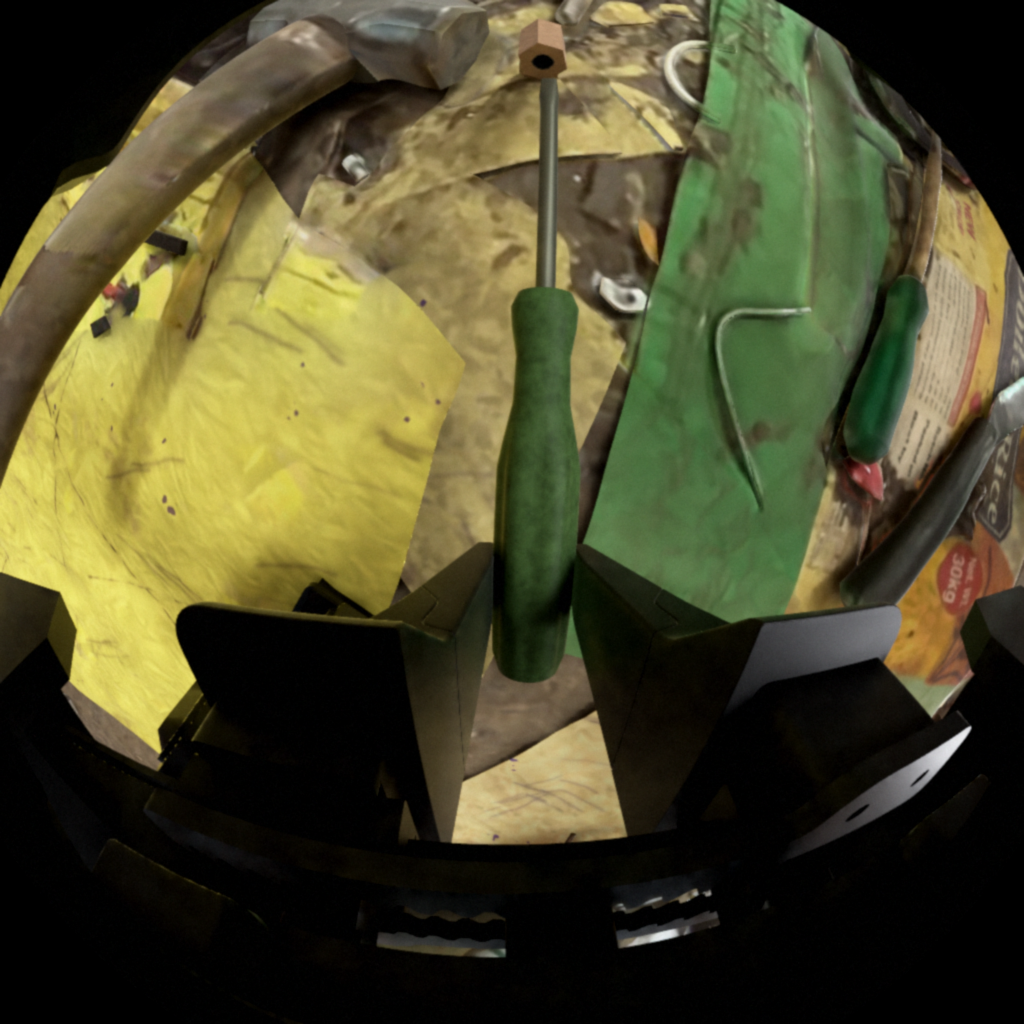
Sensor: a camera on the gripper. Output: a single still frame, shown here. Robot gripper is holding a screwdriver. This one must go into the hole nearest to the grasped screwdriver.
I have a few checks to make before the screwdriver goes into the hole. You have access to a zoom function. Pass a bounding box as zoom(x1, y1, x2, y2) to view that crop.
zoom(490, 0, 640, 150)
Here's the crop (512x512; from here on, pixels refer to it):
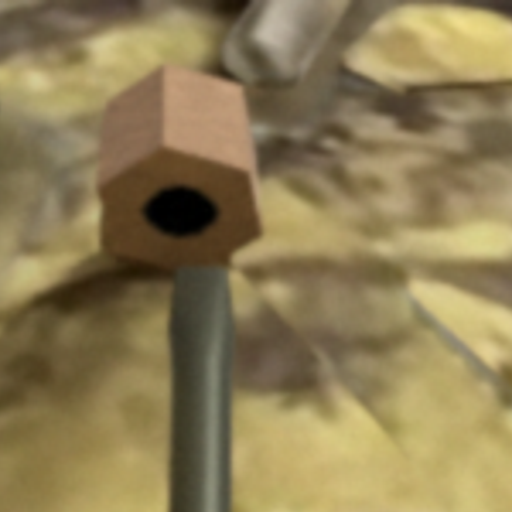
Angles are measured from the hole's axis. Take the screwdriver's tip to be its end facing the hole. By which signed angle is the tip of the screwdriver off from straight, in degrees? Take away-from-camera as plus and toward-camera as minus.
-18°
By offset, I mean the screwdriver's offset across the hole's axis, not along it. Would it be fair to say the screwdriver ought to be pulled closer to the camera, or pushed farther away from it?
pushed
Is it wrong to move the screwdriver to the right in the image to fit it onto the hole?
Yes
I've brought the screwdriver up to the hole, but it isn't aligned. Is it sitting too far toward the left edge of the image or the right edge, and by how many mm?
The right edge, 1.8 mm
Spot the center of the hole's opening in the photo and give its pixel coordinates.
(180, 212)
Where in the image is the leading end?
(201, 269)
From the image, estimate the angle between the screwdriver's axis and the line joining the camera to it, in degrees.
44°
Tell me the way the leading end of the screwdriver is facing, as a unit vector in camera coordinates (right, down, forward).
[0.04, -0.97, -0.24]
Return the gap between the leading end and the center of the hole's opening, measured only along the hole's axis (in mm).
22.5 mm
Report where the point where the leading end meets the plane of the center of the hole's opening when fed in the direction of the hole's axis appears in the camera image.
(199, 182)
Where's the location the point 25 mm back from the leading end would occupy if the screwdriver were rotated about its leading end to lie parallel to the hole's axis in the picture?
(204, 401)
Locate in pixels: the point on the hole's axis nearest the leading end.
(180, 302)
